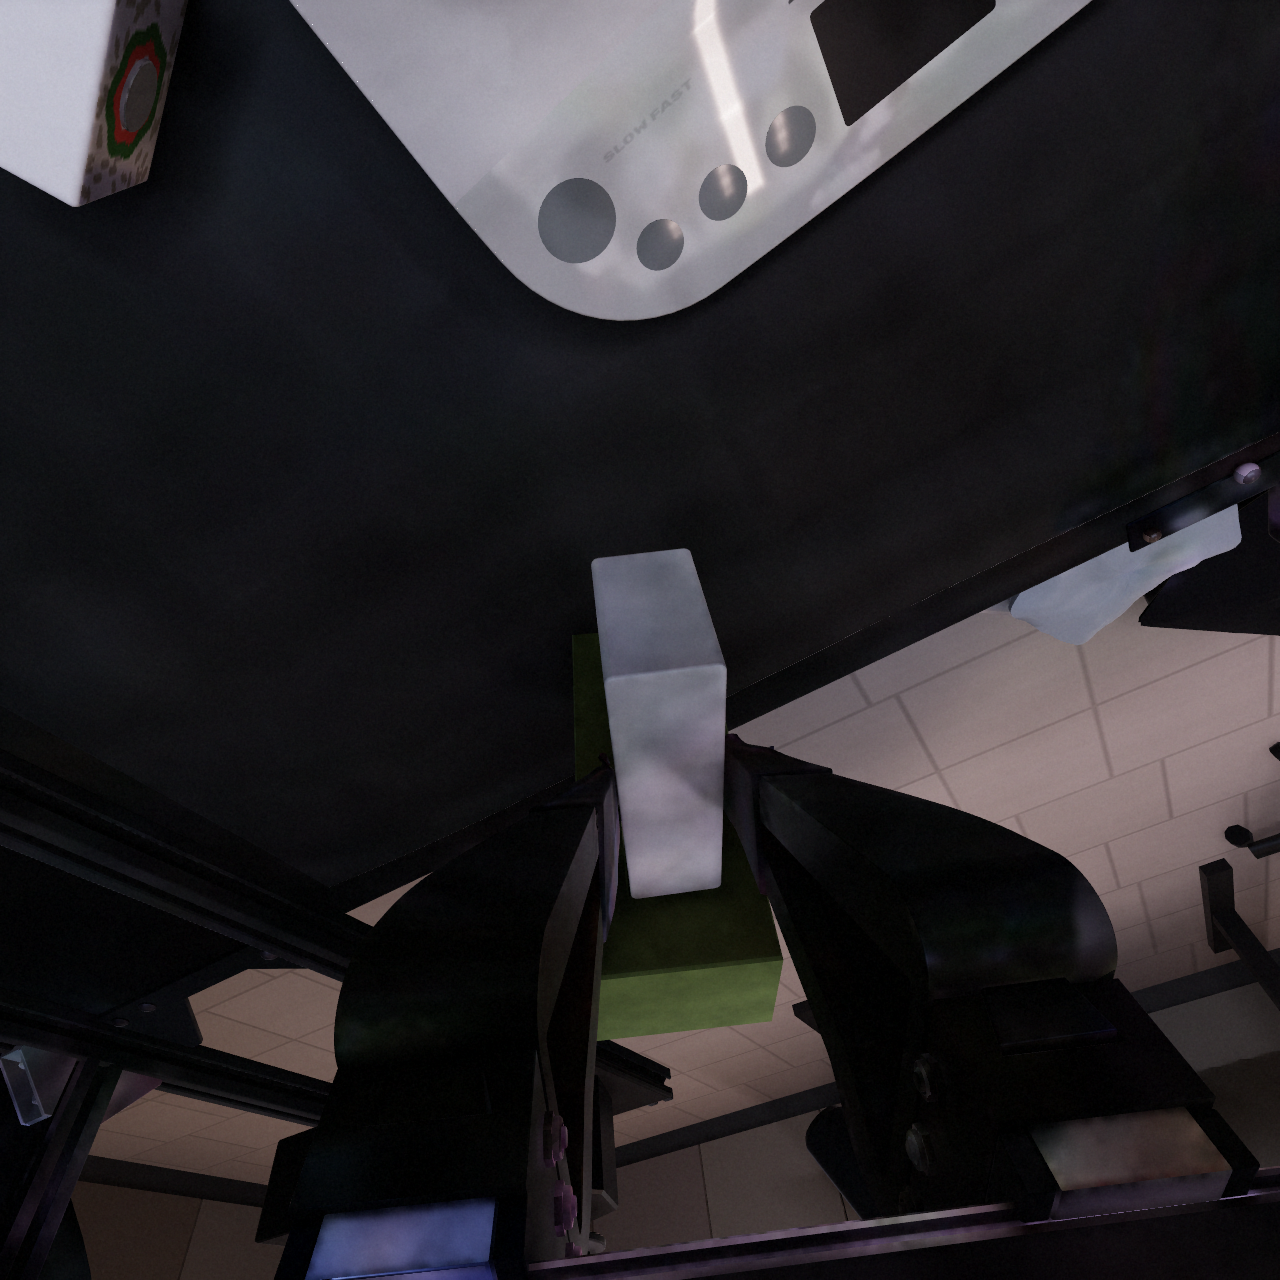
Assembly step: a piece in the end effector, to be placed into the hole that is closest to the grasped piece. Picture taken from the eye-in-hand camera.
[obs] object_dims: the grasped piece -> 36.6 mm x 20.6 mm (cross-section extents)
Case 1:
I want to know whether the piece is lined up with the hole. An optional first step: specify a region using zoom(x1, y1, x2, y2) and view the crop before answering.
zoom(440, 530, 910, 1000)
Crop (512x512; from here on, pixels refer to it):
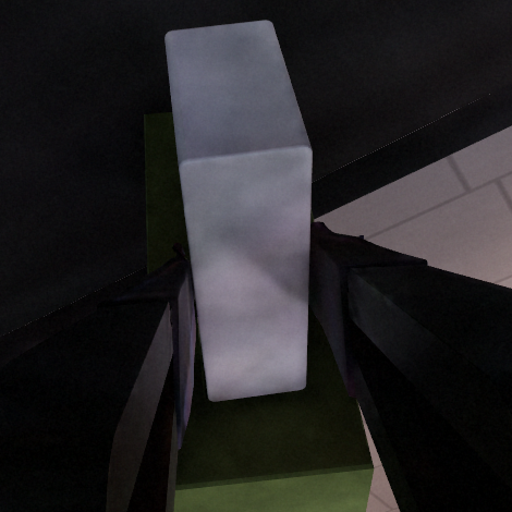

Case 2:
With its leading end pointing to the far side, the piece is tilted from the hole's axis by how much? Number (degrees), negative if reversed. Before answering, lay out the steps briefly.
If it were straight, the piece would be seen about 34° from end-on
It's seen about 35° from end-on
Its rear end leans 35 - 34 = 1° to the far side, so its leading end points to the near side
Final answer: -1

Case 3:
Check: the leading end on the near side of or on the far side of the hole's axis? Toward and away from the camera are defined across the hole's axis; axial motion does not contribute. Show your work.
Leading end at (245,323), hole at (244,318)
Gap along the axis ≈ 1.0 mm
Pushed straight in, it lands at (245,325)
Its miss has a component of 7.9 px to the near side
Scale that way ≈ 3.77 px/mm
Offset = 7.9 / 3.77 = 2.1 mm
Final answer: Near side

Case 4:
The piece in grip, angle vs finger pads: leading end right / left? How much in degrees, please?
1° right

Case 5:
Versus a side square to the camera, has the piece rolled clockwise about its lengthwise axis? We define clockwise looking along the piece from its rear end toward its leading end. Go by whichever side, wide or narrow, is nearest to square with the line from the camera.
No

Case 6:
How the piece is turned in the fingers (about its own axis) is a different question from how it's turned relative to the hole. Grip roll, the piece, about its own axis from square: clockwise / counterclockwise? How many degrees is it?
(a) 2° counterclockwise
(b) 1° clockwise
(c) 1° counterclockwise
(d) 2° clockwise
a

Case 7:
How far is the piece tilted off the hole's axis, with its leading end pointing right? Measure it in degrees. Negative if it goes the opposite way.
1

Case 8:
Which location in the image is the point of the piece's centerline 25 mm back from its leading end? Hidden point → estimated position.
(241,250)

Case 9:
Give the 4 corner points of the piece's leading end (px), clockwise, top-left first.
(193,265), (276,255), (306,390), (208,403)

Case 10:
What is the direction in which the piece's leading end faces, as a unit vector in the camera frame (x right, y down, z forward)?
[0.06, 0.76, 0.64]
